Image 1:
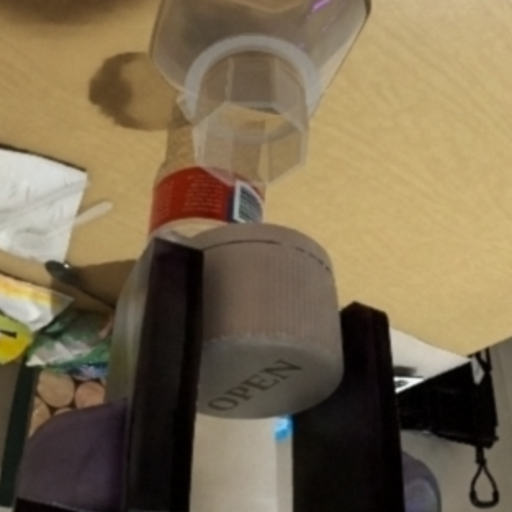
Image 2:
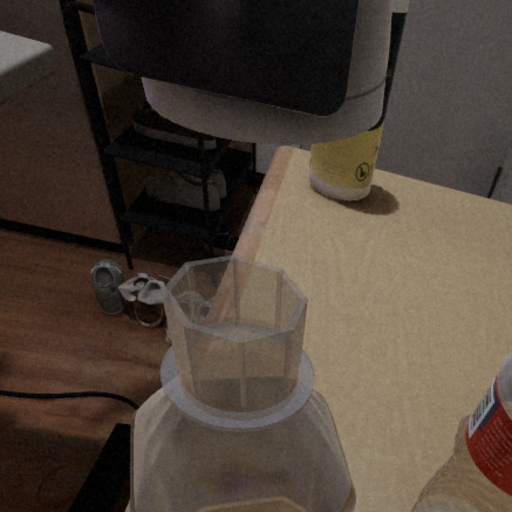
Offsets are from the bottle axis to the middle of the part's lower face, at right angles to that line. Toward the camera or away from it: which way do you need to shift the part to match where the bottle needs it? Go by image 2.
Toward
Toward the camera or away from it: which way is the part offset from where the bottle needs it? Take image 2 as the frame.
Away
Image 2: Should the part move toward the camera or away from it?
toward
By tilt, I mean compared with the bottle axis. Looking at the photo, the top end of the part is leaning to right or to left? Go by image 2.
left
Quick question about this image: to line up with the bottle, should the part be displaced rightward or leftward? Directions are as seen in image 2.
It should be displaced leftward.
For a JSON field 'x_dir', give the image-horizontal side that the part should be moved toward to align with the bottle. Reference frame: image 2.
left
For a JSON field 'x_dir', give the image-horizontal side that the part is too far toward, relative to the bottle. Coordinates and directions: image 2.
right
